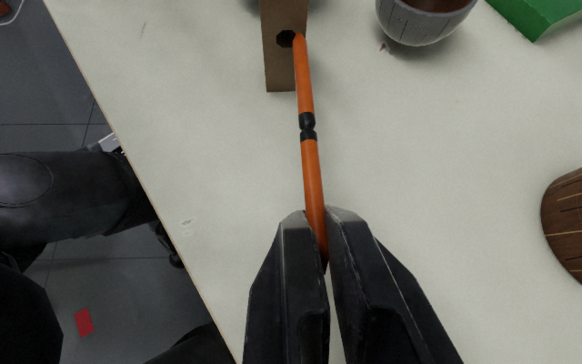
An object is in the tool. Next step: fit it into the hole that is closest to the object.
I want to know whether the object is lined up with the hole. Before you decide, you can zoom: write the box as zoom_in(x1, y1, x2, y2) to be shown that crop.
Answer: zoom_in(240, 0, 360, 120)
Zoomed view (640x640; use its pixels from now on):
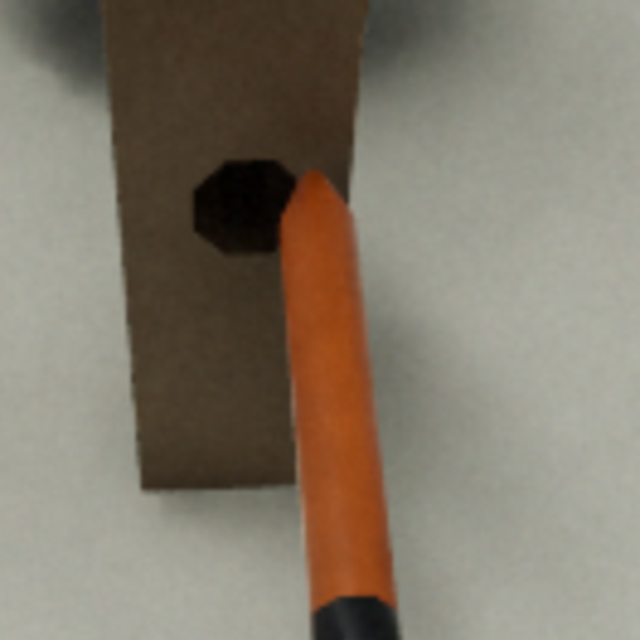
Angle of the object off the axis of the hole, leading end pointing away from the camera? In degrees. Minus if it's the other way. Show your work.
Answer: If it were straight, the object would be seen about 42° from end-on
It's seen about 38° from end-on
Its back end leans 42 - 38 = 4° closer to the camera, so its leading end points farther from the camera
=> 4
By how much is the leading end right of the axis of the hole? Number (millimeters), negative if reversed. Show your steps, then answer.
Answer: Leading end at (312, 183), hole at (249, 209)
Gap along the axis ≈ 2.8 mm
Pushed straight in, it lands at (310, 161)
Its miss has a component of 65.1 px right
Scale that way ≈ 10.98 px/mm
Offset = 65.1 / 10.98 = 5.9 mm
=> 5.9
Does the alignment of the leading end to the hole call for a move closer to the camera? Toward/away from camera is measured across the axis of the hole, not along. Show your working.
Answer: Leading end at (312, 183), hole at (249, 209)
Gap along the axis ≈ 2.8 mm
Pushed straight in, it lands at (310, 161)
Its miss has a component of 40.4 px closer to the camera
Scale that way ≈ 9.1 px/mm
Offset = 40.4 / 9.1 = 4.4 mm
=> no
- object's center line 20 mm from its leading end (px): (328, 348)
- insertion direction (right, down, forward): [-0.07, -0.93, 0.36]
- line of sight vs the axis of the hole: 43°
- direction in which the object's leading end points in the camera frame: [-0.05, -0.90, 0.43]
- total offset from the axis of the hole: 7.4 mm
